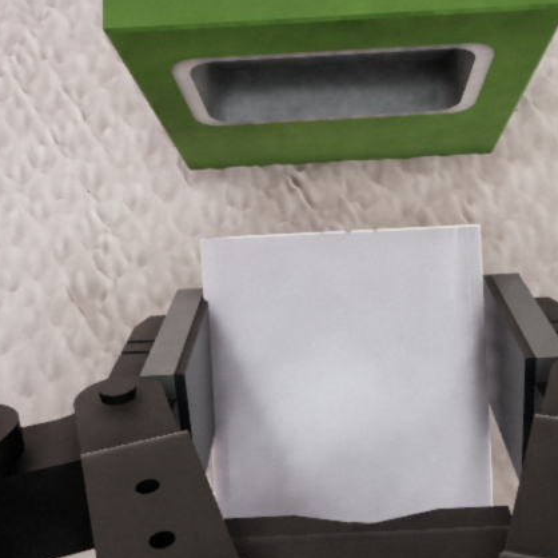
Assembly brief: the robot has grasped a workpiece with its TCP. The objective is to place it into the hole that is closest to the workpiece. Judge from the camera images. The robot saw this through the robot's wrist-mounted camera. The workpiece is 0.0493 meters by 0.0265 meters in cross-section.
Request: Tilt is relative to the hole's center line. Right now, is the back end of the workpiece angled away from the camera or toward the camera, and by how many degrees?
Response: Away from the camera, 14 degrees
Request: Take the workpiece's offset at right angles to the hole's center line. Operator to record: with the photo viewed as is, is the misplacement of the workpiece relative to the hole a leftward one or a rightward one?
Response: Rightward
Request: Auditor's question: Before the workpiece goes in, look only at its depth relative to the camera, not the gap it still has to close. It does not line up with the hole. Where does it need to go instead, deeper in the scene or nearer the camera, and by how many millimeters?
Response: Deeper in the scene, 4 mm
